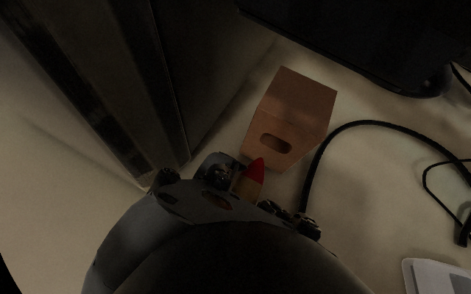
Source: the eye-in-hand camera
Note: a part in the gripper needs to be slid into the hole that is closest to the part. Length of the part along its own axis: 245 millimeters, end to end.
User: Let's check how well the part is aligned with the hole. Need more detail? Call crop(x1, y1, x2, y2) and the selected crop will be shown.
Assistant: crop(220, 110, 330, 220)
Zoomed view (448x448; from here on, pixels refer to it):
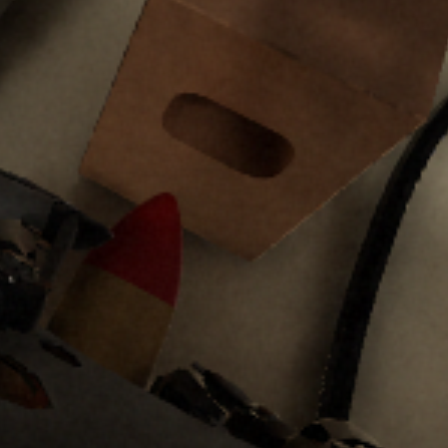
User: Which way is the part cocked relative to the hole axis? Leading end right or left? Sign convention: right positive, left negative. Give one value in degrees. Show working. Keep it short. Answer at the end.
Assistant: Leading end at (169, 195)
30 mm back along its center line: (115, 310)
If it were straight, that would be at (117, 306)
The difference has a component of 0.3 px left
At about 4.69 px/mm, that's 0.3 / 4.69 = 0.1 mm
Its rear end leans asin(0.1 / 30) = 0° that way
Answer: 0
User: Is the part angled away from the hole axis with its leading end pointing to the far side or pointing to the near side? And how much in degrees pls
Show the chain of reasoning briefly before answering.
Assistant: If it were straight, the part would be seen about 61° from end-on
It's seen about 67° from end-on
Its rear end leans 67 - 61 = 6° to the far side, so its leading end points to the near side
Answer: Near side, 6 degrees
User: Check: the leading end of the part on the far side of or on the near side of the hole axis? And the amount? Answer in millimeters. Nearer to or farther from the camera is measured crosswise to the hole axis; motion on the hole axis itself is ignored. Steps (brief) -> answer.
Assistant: Leading end at (169, 195), hole at (225, 137)
Gap along the axis ≈ 12.4 mm
Pushed straight in, it lands at (188, 154)
Its miss has a component of 30.5 px to the far side
Scale that way ≈ 2.38 px/mm
Offset = 30.5 / 2.38 = 12.8 mm
Answer: Far side, 12.8 mm
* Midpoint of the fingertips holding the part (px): (85, 361)
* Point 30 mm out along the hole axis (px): (177, 248)
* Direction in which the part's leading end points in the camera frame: [0.44, -0.81, 0.37]
